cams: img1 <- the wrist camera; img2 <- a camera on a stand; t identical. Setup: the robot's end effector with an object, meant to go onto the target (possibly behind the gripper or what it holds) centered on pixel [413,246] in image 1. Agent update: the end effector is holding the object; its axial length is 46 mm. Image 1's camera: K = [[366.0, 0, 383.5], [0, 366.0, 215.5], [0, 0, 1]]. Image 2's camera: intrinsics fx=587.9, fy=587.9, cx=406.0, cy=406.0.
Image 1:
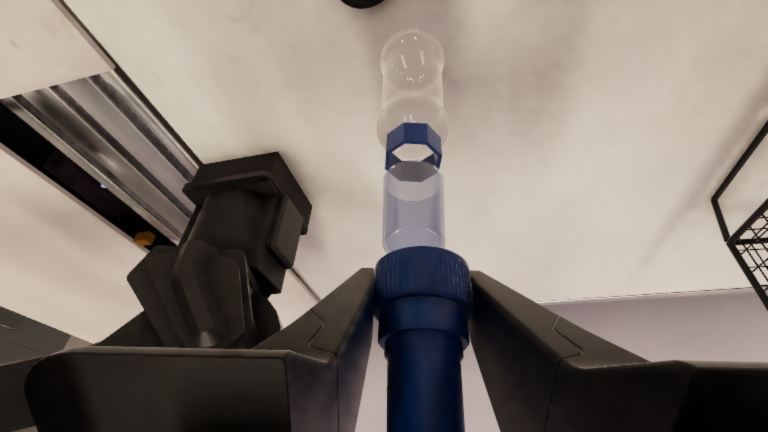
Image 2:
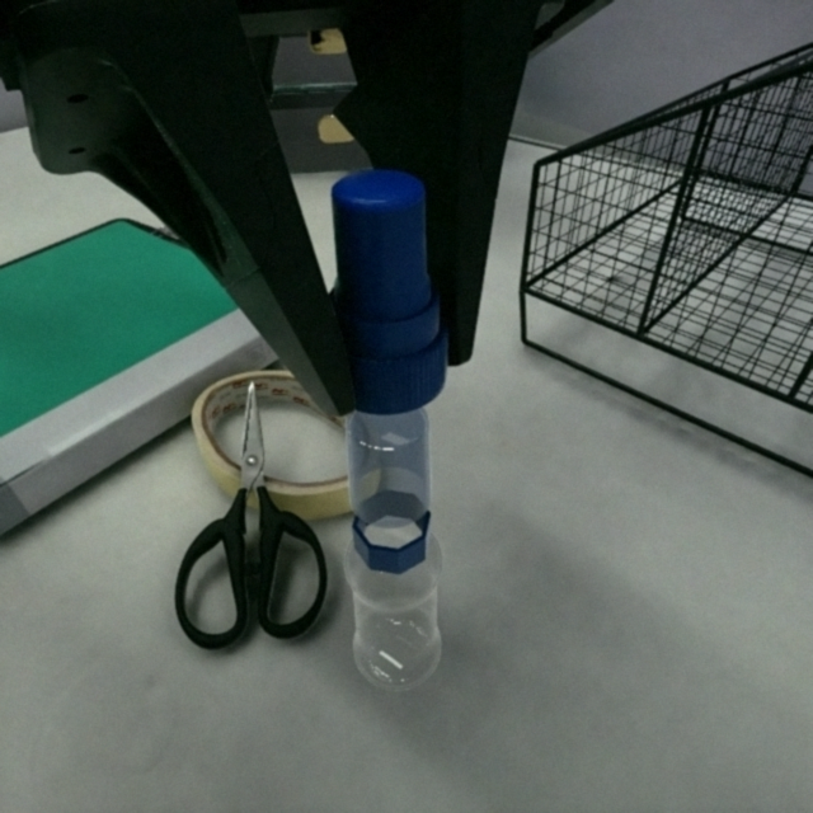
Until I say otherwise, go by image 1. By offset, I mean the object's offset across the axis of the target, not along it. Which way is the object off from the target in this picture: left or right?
right

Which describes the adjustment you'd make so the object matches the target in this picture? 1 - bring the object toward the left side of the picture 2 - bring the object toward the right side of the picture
1

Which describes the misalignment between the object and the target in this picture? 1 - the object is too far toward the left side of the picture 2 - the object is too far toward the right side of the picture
2

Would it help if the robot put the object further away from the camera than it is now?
Yes

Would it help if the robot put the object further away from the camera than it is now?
Yes

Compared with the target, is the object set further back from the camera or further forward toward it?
Further forward
